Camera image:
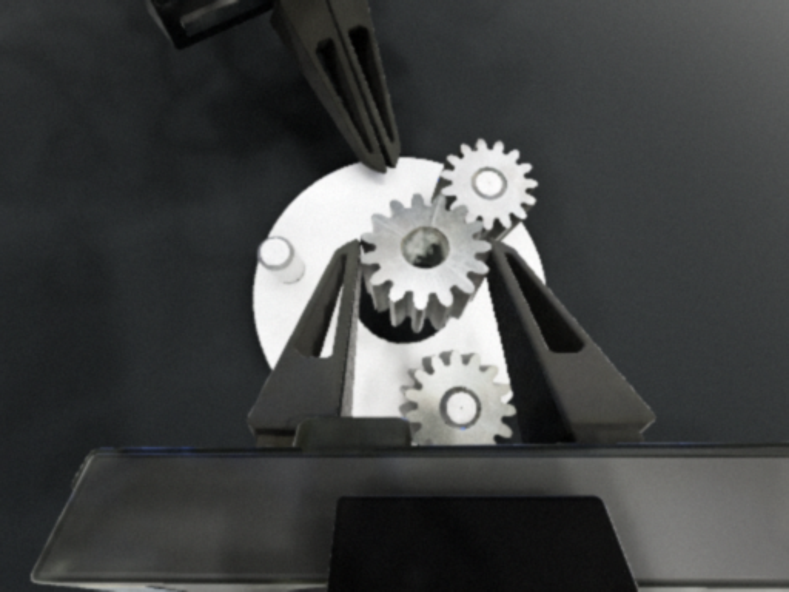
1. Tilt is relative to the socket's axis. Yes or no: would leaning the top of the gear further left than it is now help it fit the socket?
no

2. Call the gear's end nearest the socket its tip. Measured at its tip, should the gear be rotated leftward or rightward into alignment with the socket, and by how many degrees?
Leftward, 5°

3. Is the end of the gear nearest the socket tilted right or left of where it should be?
right

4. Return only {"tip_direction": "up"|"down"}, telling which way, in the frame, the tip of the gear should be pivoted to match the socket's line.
{"tip_direction": "up"}

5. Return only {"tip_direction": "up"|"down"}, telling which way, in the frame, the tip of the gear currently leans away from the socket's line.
{"tip_direction": "down"}

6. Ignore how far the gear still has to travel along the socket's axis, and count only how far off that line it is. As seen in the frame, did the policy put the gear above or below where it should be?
Below

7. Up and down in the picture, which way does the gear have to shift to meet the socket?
Up

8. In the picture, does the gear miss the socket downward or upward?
It misses downward in the picture.

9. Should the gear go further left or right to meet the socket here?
left

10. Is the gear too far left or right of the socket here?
right
